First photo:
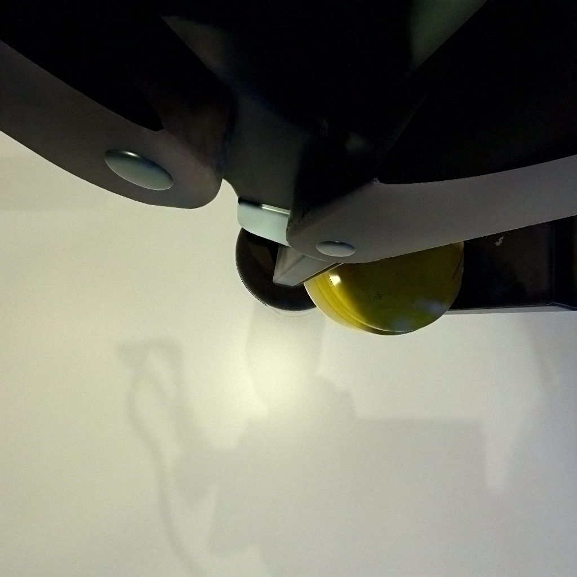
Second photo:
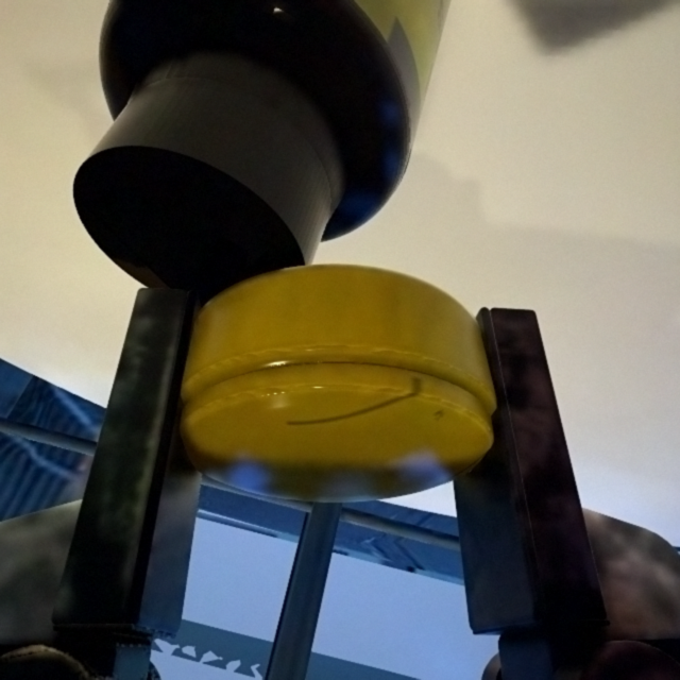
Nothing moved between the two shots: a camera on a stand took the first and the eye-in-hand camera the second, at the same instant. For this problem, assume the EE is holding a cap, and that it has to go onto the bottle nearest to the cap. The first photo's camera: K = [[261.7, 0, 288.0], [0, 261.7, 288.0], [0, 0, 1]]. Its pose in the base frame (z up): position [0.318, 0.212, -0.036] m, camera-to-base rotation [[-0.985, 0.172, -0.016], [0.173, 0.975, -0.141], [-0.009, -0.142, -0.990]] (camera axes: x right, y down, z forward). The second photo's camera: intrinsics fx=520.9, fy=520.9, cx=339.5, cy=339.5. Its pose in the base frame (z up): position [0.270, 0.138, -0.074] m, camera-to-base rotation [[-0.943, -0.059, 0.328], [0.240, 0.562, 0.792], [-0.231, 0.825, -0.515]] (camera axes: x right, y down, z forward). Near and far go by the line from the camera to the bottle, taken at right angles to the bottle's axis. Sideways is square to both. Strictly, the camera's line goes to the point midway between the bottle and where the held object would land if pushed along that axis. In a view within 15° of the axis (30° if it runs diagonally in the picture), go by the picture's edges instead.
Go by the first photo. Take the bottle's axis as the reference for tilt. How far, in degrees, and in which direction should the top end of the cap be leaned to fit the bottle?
13° to the left
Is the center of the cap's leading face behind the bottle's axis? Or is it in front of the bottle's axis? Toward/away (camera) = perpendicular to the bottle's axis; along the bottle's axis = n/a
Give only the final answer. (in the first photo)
In front
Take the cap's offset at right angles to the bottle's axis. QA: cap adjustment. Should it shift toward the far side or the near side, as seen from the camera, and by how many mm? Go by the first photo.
Far side, 2.6 mm
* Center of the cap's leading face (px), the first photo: (365, 261)
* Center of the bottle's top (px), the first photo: (295, 228)
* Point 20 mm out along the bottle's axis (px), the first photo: (297, 197)
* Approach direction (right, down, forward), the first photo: [0.01, 0.14, 0.99]
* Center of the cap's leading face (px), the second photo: (335, 357)
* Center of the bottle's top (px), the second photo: (192, 248)
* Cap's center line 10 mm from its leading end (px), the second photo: (335, 423)
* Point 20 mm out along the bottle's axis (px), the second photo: (125, 377)
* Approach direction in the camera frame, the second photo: [0.23, -0.83, 0.52]
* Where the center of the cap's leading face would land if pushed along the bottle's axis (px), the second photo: (344, 323)
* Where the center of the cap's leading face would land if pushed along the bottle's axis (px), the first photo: (360, 266)
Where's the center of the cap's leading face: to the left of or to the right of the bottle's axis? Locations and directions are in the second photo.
Right
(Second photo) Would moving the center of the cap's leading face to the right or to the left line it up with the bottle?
Left
